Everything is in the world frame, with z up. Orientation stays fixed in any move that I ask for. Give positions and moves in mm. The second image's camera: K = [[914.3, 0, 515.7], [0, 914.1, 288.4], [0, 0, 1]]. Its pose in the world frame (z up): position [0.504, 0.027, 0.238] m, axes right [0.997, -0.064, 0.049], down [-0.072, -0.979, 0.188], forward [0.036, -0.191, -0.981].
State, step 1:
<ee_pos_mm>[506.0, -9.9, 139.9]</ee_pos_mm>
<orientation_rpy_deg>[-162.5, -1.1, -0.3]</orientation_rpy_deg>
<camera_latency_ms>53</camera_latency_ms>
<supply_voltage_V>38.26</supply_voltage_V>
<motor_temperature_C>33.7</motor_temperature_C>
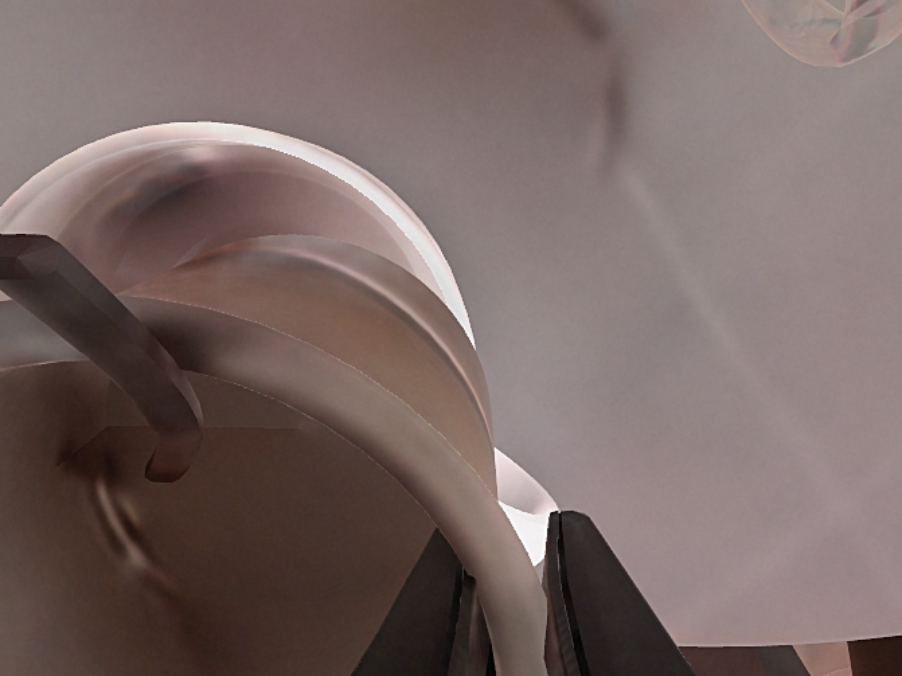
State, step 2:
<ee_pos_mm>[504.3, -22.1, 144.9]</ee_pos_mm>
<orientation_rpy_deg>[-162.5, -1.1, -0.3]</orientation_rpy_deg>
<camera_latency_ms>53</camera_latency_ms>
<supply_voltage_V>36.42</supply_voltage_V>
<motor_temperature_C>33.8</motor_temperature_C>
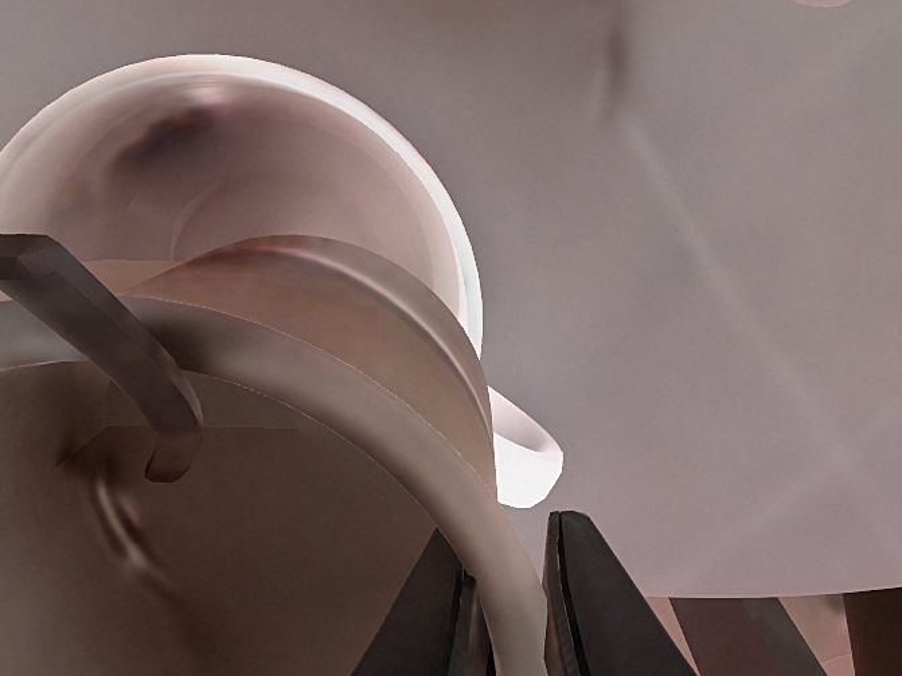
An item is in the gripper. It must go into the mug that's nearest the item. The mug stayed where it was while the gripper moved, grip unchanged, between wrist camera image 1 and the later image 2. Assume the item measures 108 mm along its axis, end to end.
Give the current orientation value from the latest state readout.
[-162.5, -1.1, -0.3]
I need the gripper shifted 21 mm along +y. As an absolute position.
[504.3, -1.1, 144.9]
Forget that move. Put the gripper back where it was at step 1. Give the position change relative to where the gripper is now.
[1.7, 12.2, -5.0]
